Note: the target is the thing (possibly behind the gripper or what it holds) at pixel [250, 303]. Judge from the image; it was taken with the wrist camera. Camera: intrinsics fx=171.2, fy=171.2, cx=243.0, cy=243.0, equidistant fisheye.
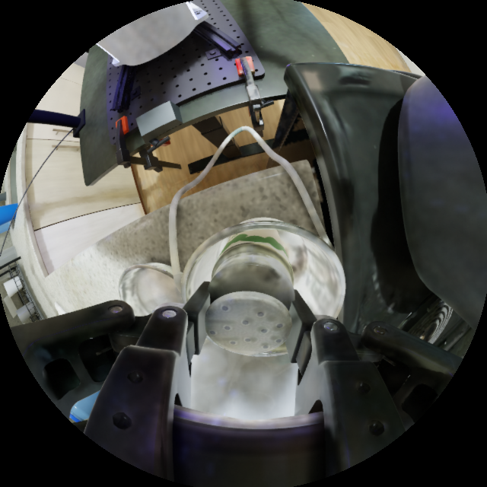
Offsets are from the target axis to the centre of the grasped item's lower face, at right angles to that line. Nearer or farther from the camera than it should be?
farther

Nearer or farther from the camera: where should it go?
nearer

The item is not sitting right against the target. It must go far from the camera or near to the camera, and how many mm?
Near to the camera, by 8 mm.

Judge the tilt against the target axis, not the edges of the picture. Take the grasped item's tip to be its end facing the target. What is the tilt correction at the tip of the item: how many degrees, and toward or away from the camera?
2.5° away from the camera

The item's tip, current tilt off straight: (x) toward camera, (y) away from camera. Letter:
x

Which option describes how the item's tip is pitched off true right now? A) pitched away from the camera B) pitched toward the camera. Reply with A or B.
B
